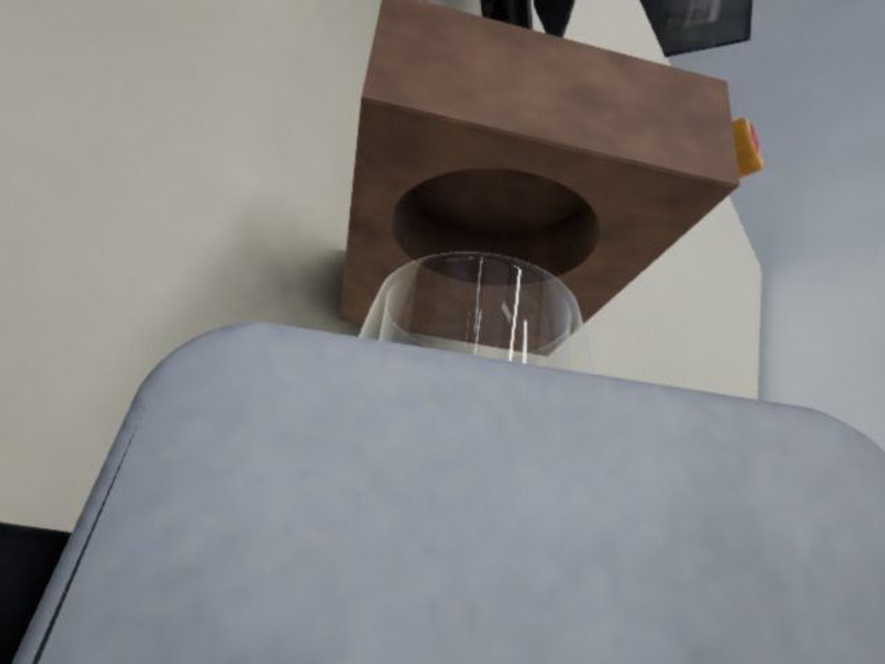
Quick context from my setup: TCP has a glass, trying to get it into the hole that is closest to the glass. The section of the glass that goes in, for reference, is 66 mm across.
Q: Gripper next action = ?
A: Tilt the glass's rear end 6° further from the camera, pivoting on its leading end. Move the glass 3.0 mm to the right and 13.8 mm further from the camera. Then slide it straight in.
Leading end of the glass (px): (477, 312)
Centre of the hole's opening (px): (493, 236)
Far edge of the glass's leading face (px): (473, 357)
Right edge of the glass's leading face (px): (578, 321)
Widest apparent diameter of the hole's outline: 208 px
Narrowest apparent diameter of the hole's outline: 117 px
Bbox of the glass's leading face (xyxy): [378, 250, 579, 358]
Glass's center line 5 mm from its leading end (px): (475, 327)
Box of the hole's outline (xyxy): [391, 168, 599, 285]
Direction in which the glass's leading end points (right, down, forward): [0.12, -0.86, 0.49]
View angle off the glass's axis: 58°
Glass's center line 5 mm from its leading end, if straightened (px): (475, 328)
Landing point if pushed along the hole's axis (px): (485, 211)
